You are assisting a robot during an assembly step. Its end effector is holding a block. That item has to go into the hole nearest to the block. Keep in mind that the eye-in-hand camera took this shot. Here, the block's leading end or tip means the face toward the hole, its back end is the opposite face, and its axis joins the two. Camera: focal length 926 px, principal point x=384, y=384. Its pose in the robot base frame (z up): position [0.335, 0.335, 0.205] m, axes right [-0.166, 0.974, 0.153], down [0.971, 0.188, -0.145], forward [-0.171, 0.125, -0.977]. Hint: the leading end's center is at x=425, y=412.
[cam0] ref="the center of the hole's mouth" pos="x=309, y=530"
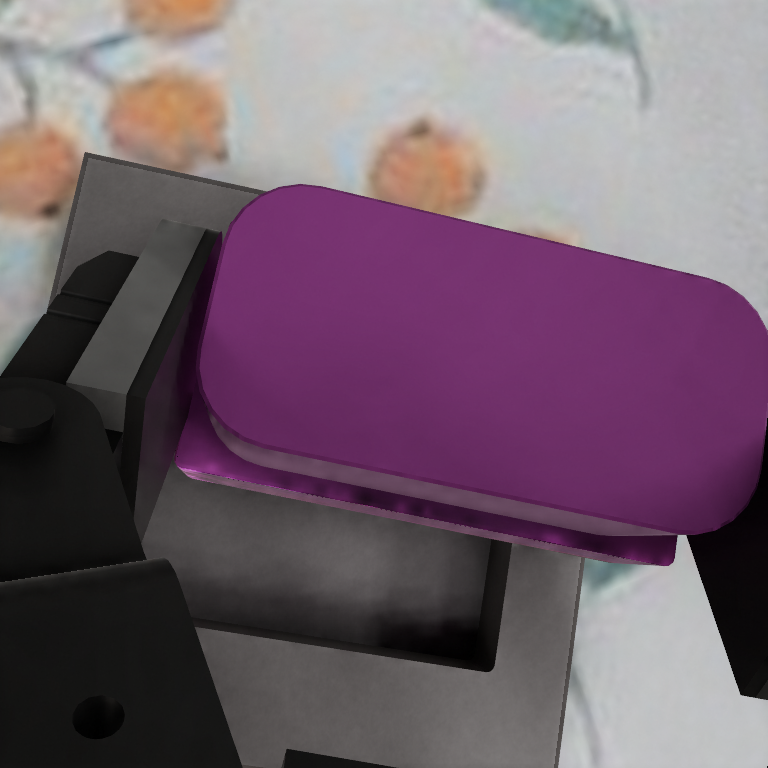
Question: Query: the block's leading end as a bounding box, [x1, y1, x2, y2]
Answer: [183, 260, 646, 564]

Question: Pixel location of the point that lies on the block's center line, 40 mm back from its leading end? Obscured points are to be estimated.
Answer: x=495, y=360

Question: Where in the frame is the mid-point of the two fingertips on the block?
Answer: x=461, y=359

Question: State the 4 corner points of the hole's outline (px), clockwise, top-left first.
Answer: x=122, y=385, x=523, y=460, x=493, y=673, x=73, y=607

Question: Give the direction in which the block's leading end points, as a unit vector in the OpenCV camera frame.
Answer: [-0.14, 0.17, 0.98]

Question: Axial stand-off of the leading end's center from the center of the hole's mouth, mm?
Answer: Unclear from nearly end-on: roughly 4 to 20 mm. A look from the side would help.

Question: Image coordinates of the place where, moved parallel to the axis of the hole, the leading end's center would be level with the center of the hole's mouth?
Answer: x=405, y=424

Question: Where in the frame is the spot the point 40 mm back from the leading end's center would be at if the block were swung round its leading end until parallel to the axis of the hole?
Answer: x=501, y=368

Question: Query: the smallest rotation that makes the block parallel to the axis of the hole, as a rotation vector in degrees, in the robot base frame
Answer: [-1, 1, 0]

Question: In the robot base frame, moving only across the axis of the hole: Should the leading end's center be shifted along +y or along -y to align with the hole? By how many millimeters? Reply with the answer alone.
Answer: -y, 12.5 mm

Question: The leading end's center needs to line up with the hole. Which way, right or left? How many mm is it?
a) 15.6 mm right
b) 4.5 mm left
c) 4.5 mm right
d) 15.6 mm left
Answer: d

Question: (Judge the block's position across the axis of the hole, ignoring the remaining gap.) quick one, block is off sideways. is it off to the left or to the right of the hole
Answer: to the right

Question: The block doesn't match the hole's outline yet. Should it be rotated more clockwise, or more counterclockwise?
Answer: It should be rotated more counterclockwise.

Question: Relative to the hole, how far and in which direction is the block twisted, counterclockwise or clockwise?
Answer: It's twisted 2° clockwise.

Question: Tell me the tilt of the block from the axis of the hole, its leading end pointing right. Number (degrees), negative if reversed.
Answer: +1

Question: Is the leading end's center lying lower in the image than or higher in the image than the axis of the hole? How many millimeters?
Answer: Higher, 17.2 mm

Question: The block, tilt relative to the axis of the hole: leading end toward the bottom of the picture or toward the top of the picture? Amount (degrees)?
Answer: Down, 1°

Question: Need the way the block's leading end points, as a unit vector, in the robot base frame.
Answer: [0.02, 0.02, -1.00]
